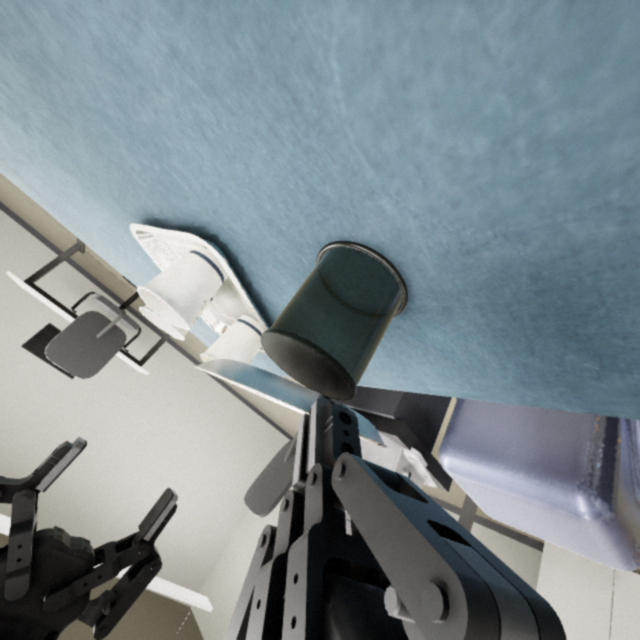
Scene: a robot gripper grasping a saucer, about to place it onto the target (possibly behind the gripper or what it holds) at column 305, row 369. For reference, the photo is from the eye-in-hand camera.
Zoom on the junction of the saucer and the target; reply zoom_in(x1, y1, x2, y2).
zoom_in(170, 250, 410, 490)
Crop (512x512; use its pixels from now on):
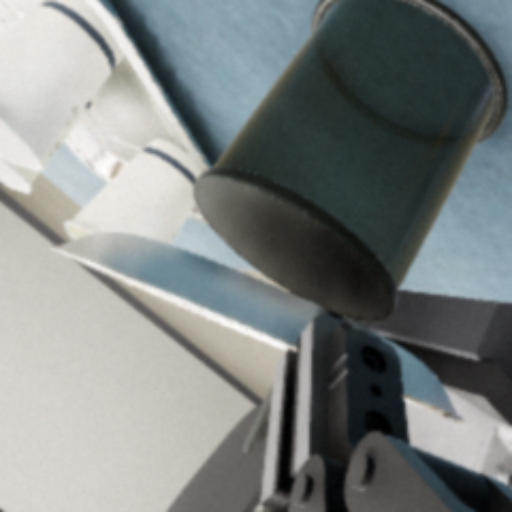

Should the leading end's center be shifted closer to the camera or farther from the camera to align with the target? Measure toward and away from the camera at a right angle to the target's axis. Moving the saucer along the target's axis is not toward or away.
farther

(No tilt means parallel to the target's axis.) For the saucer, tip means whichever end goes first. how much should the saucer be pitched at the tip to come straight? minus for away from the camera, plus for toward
-10°

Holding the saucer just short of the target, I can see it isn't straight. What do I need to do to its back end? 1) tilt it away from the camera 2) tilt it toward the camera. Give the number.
2

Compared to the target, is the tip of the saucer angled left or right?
Left.
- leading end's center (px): [271, 297]
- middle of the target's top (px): [288, 253]
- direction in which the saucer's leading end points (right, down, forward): [0.38, -0.88, 0.29]
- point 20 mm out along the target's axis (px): [257, 300]
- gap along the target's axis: 19 mm
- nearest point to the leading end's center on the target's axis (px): [259, 297]
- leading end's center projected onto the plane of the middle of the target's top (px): [300, 252]
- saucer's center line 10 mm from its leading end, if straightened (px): [254, 322]
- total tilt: 14°
